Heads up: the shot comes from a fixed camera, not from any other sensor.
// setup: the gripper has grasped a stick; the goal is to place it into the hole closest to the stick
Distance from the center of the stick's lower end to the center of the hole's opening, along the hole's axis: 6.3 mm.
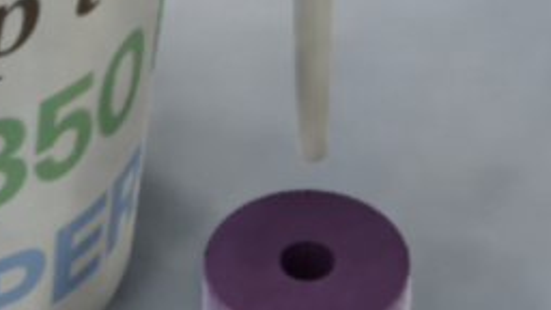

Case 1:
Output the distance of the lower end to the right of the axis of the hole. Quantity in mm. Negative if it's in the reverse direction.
0.4
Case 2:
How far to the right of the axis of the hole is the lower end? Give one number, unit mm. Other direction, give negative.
0.4
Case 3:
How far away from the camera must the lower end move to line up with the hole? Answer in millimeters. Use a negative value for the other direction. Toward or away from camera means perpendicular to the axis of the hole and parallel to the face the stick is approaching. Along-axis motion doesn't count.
-10.1
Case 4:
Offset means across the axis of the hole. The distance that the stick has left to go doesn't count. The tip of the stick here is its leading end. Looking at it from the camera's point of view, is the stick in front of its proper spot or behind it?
behind
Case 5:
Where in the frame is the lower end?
(312, 154)
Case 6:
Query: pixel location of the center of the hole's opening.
(307, 260)
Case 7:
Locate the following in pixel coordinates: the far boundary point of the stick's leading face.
(312, 143)
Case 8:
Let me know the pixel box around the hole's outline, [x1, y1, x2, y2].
[279, 241, 335, 280]
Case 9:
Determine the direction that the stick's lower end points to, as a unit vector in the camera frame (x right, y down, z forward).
[0.00, 0.69, 0.72]
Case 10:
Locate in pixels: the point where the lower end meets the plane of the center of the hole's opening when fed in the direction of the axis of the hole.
(311, 195)
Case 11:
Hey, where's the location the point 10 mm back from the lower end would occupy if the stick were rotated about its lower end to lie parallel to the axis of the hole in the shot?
(313, 86)
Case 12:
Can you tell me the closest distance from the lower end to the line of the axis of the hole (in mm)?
10.1
